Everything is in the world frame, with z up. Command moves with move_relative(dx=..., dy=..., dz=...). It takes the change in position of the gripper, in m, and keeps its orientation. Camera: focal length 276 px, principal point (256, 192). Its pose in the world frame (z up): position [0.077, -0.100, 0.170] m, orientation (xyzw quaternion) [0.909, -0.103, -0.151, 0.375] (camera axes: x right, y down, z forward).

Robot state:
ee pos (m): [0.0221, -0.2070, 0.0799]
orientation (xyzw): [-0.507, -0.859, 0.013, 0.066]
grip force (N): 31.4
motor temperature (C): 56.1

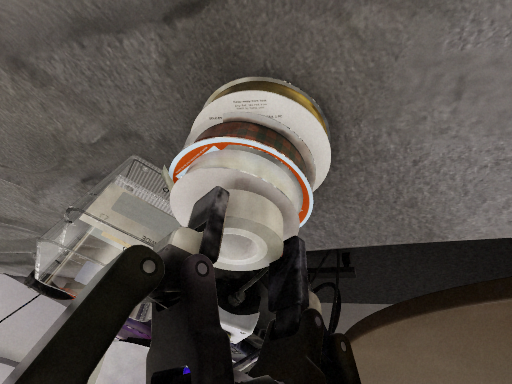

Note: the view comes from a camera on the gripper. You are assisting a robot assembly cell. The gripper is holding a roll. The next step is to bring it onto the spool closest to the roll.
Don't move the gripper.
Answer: move_relative(dx=0.0000, dy=0.0000, dz=0.0000)
